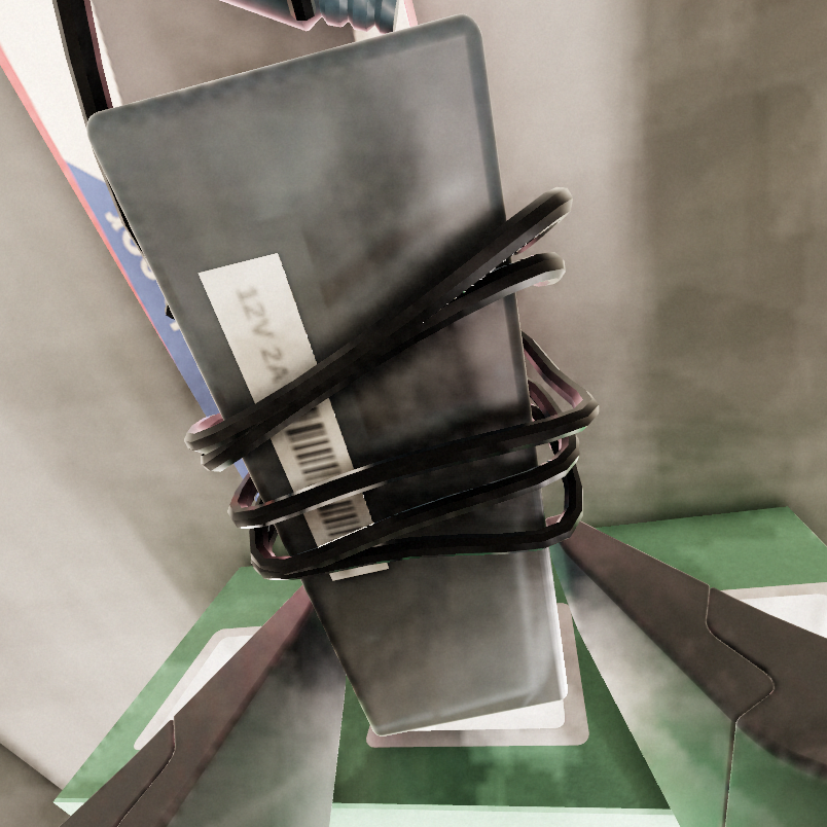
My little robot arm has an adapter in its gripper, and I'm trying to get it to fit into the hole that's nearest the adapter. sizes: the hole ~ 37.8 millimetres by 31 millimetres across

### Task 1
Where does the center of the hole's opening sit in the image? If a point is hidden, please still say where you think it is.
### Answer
[477, 667]
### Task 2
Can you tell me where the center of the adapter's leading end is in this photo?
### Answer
[464, 659]
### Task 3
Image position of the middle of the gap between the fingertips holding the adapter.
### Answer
[433, 570]
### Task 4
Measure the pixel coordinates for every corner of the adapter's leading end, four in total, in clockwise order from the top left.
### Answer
[384, 627], [533, 595], [570, 703], [374, 742]
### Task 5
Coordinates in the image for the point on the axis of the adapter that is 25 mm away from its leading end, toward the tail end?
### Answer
[437, 567]
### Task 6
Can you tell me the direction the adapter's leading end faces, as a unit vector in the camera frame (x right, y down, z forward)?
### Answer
[0.21, 0.85, 0.48]
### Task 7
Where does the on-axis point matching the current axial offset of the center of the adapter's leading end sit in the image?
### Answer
[468, 636]
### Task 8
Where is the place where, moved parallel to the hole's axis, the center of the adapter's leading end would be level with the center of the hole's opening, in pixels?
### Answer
[473, 690]
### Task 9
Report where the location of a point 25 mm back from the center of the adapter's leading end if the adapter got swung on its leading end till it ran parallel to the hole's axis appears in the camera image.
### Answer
[436, 569]
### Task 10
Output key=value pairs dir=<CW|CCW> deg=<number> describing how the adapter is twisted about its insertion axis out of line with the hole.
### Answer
dir=CCW deg=11.2
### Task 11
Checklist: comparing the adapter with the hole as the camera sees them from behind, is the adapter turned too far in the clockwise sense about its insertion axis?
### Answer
No
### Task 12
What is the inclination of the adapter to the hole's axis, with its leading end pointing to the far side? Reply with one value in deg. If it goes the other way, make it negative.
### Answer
-1.2
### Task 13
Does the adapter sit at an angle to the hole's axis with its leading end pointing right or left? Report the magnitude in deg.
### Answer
Left, 0.7°
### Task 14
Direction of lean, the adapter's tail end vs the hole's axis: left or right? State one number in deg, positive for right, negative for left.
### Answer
0.7
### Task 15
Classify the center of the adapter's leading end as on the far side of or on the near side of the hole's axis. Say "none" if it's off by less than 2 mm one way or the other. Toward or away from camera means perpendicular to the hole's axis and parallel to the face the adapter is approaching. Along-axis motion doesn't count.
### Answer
Near side
